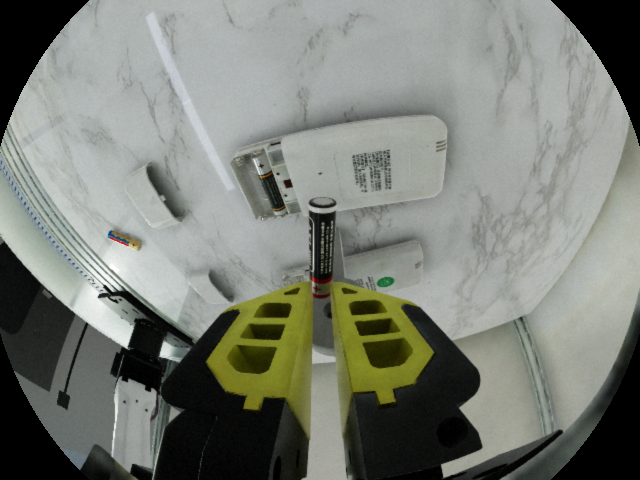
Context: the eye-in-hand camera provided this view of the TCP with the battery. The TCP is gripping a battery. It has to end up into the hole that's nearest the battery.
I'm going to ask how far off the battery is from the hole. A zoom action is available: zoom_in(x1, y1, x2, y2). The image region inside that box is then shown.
zoom_in(230, 220, 400, 390)
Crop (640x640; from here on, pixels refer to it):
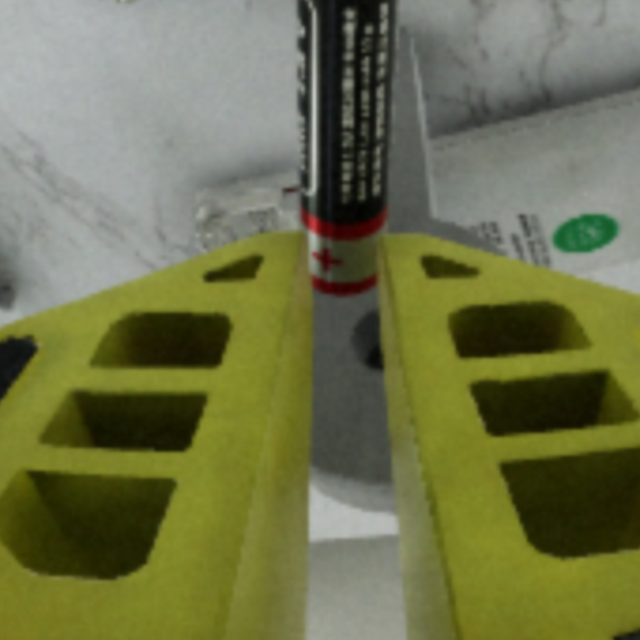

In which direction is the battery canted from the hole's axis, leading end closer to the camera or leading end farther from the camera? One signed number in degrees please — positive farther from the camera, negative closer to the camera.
-11

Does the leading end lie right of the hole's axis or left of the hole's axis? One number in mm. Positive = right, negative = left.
-2.6

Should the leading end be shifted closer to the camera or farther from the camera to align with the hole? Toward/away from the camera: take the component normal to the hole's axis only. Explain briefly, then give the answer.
Leading end at (342, 276), hole at (386, 338)
Gap along the axis ≈ 28.2 mm
Pushed straight in, it lands at (381, 372)
Its miss has a component of 30.5 px closer to the camera
Scale that way ≈ 5.78 px/mm
Offset = 30.5 / 5.78 = 5.3 mm
Final answer: farther

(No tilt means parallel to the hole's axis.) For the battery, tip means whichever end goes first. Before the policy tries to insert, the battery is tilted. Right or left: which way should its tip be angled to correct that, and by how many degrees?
Right, 16 degrees

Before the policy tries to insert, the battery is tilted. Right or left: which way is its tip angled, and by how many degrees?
Left, 16 degrees

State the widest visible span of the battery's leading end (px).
81

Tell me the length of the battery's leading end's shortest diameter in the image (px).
55

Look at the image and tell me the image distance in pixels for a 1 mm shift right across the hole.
6.6

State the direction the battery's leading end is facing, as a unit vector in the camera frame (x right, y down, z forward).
[-0.01, 0.87, 0.50]

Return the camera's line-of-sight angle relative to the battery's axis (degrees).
47

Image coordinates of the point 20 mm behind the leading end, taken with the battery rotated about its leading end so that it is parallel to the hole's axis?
(303, 177)
